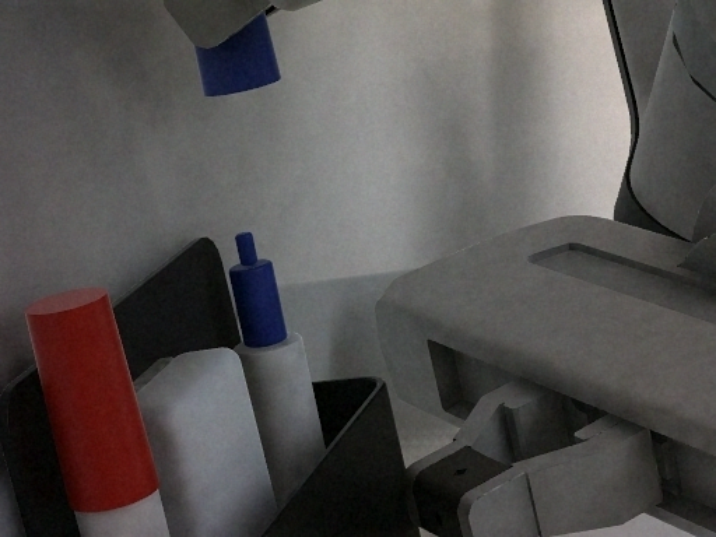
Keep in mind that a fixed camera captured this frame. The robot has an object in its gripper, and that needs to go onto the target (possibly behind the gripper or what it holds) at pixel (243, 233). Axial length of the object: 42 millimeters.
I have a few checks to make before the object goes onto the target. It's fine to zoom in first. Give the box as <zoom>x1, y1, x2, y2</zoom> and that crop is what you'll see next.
<zoom>10, 0, 360, 350</zoom>
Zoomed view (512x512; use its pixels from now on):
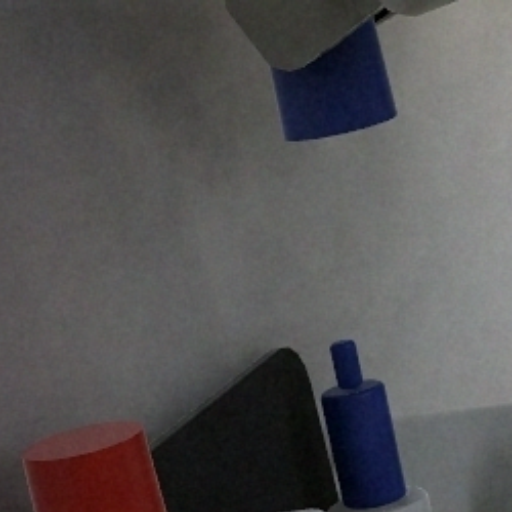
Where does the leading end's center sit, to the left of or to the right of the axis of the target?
Right
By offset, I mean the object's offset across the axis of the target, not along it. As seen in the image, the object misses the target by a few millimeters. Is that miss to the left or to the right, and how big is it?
To the right, 8.0 mm
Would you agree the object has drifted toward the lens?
Yes
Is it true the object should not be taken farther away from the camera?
No
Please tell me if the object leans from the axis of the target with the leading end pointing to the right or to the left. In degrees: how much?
0°
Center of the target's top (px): (341, 341)
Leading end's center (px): (340, 126)
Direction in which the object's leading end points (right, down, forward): [0.21, 0.95, 0.22]
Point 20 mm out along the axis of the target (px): (314, 225)
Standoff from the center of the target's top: 35.5 mm
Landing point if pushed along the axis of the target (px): (389, 334)
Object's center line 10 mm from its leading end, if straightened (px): (326, 66)
